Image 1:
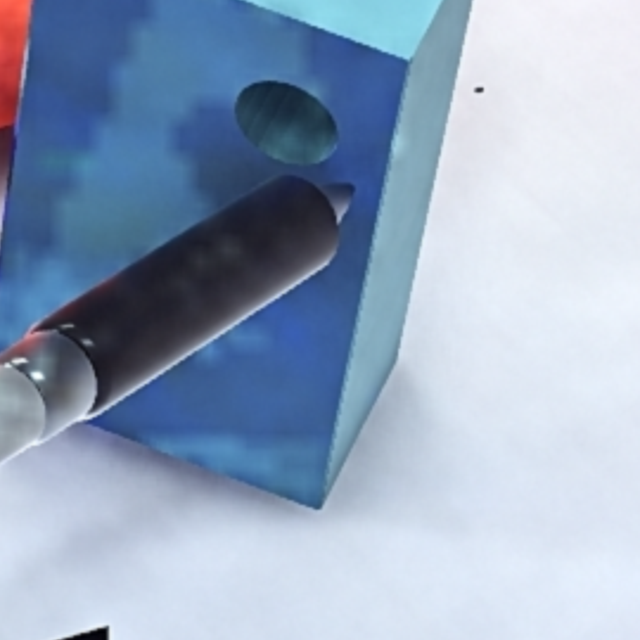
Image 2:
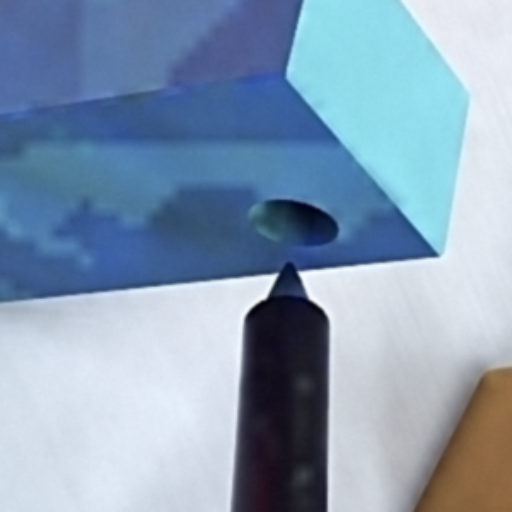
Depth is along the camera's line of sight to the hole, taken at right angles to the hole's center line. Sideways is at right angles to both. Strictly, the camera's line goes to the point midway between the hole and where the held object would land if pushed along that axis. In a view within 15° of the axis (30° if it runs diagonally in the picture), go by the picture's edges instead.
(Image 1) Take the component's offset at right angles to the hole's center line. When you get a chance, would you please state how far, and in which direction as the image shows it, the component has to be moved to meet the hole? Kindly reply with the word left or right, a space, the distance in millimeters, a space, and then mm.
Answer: left 8.5 mm
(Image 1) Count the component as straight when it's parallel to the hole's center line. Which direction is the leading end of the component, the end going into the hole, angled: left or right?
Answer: right
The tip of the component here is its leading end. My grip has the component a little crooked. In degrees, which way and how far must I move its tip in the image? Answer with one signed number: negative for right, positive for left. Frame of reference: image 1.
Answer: 17°
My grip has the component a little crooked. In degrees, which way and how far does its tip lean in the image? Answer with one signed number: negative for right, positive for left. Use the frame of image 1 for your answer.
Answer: -17°
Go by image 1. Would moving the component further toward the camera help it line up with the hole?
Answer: Yes
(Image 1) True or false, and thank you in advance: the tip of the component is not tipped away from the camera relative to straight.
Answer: False
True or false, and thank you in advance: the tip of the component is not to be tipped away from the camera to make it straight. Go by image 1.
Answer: True
